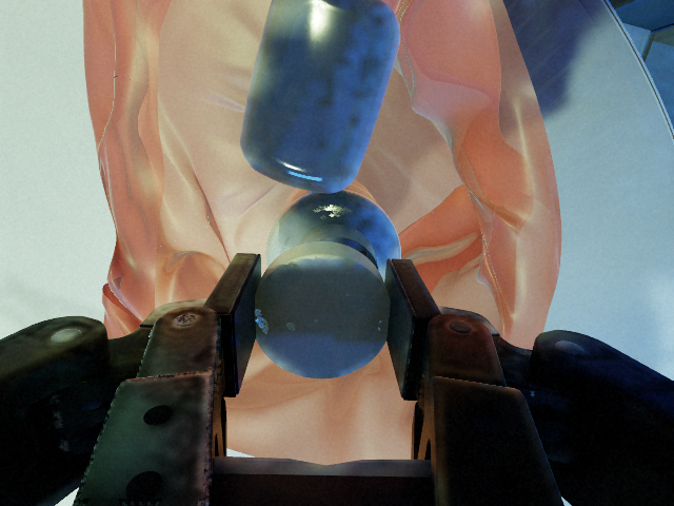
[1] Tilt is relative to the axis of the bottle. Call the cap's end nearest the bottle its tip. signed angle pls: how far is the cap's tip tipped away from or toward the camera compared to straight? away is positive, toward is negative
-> -3°
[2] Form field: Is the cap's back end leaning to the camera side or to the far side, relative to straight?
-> The back end leans 3° to the far side.
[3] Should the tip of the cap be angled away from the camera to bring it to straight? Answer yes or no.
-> yes
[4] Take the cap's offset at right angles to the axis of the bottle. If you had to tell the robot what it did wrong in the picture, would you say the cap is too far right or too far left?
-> I'd say it's too far left.
